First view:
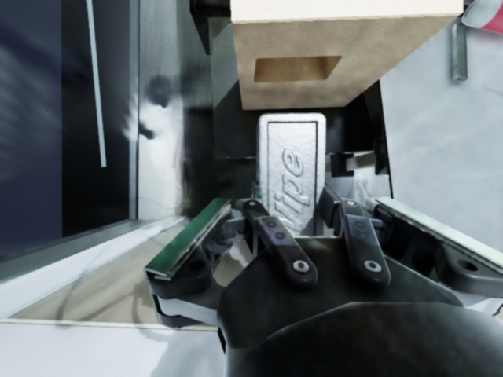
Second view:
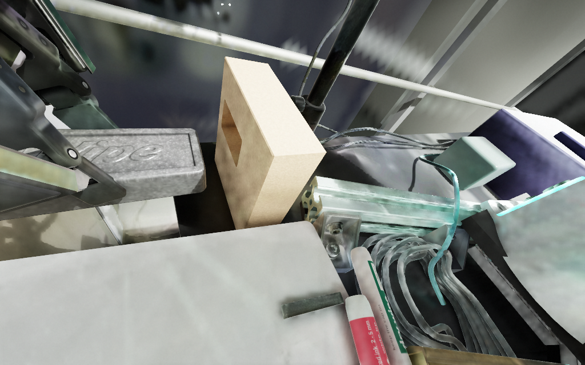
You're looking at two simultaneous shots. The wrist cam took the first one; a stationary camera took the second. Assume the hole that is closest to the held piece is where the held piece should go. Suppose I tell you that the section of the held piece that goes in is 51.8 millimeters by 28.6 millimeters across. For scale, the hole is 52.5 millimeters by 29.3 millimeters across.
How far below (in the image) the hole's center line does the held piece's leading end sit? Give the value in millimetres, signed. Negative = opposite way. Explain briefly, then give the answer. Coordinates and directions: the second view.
Leading end at (202, 159), hole at (230, 132)
Gap along the axis ≈ 20.7 mm
Pushed straight in, it lands at (226, 157)
Its miss has a component of 24.9 px down in the image
Scale that way ≈ 1.18 px/mm
Offset = 24.9 / 1.18 = 21.1 mm
Answer: +21.1
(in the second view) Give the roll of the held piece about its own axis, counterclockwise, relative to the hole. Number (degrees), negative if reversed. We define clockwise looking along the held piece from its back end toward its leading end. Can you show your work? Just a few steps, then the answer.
Across its leading end, its midline runs from (198, 141) to (207, 180)
Matched to the hole, that would run from (198, 141) to (207, 180)
So it's rolled about 0°
Answer: 0
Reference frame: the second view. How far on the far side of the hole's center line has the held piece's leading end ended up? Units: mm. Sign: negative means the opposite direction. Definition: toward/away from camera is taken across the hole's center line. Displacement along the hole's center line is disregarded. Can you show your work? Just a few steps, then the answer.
The second view: leading end at (202, 159), hole at (230, 132)
The first view: leading end at (288, 116), hole at (294, 70)
Let g be the gap along the axis, d the offset away from the second view's camera, and s the offset downward in the second view
s ≈ 21.2 mm
In the second view it looks 24.7 mm out along the axis: 0.96 g + 0.27 d - 0.02 s = 24.7
In the first view it looks -5.0 mm across the axis (right is positive): -0.85 d + 0.53 s = -5.0
Solving: g = 20.8 mm, d = 19.1 mm
Answer: +19.1
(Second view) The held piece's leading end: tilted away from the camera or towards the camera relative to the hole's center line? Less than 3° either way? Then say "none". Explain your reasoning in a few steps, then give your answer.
If it were straight, the held piece would be seen about 82° from end-on
It's seen about 84° from end-on
Its back end leans 84 - 82 = 2° away from the camera, so its leading end points towards the camera
Answer: none
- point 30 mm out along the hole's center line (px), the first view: (295, 116)
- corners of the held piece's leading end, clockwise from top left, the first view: (261, 111), (323, 110), (312, 120), (259, 120)
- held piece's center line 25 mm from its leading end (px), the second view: (169, 161)
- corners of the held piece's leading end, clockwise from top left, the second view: (198, 129), (207, 169), (207, 190), (198, 151)
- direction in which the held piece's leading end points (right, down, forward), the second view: [0.87, -0.13, 0.47]
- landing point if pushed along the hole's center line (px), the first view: (288, 89)
